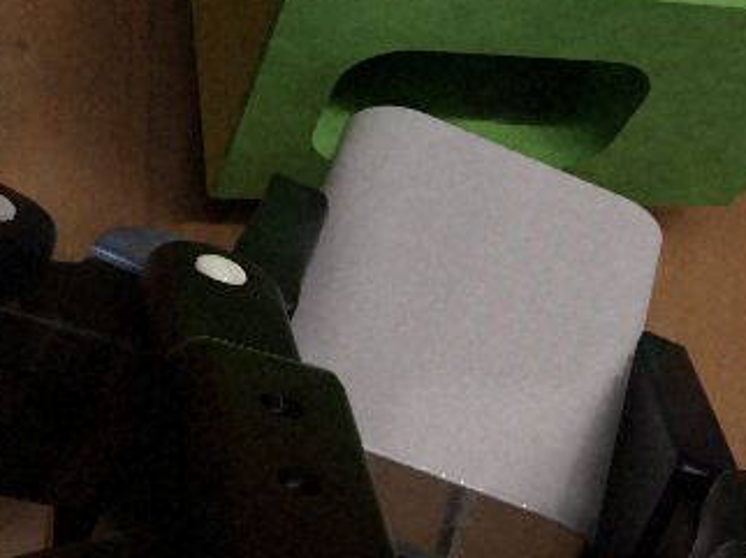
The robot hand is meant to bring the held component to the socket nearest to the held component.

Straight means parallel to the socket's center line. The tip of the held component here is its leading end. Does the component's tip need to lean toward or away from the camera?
It needs to lean toward the camera.

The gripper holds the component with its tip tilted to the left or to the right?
The tip is tilted to the right.

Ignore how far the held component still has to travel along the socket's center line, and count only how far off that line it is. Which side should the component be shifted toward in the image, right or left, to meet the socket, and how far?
Right, 1 mm
